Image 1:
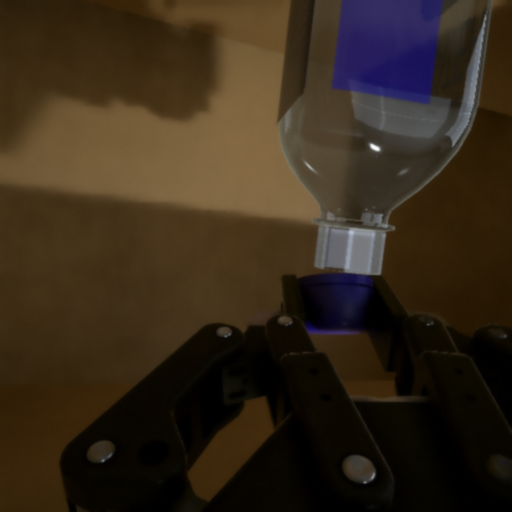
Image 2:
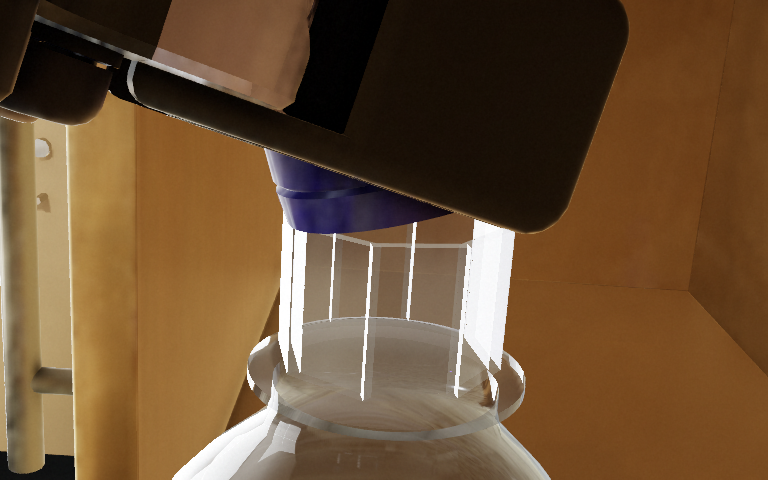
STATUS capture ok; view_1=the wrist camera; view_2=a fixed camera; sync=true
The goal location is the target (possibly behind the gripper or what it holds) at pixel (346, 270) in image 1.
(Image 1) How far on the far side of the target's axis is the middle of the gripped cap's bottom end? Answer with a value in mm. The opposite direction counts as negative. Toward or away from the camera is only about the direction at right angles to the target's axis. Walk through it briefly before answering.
Image 1: leading end at (332, 281), target at (346, 270)
Image 2: leading end at (429, 181), target at (397, 216)
Let g be the gap along the axis, d the offset away from image 1's camera, and s the offset to the right in image 1
s ≈ -4.9 mm
In image 1 it looks 5.0 mm out along the axis: 1.0 g - 0.06 d = 5.0
In image 2 it looks 3.0 mm across the axis (right is positive): 0.85 d - 0.53 s = 3.0
Solving: g = 5.0 mm, d = 0.5 mm
Answer: +0.5
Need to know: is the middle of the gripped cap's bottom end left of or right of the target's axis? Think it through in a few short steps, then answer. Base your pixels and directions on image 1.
Leading end at (332, 281), target at (346, 270)
Gap along the axis ≈ 5.0 mm
Pushed straight on, it lands at (334, 268)
Its miss has a component of 12.6 px left
Scale that way ≈ 2.58 px/mm
Offset = 12.6 / 2.58 = 4.9 mm
Answer: Left
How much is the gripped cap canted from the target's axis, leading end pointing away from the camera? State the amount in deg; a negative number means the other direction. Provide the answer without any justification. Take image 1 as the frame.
+16
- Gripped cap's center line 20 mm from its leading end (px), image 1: (334, 332)
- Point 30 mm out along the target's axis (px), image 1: (337, 345)
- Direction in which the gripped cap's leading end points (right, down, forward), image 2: [0.25, 0.93, 0.26]
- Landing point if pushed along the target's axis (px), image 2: (425, 227)
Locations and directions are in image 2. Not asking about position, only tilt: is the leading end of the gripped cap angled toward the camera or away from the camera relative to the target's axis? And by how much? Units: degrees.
Away, 1°
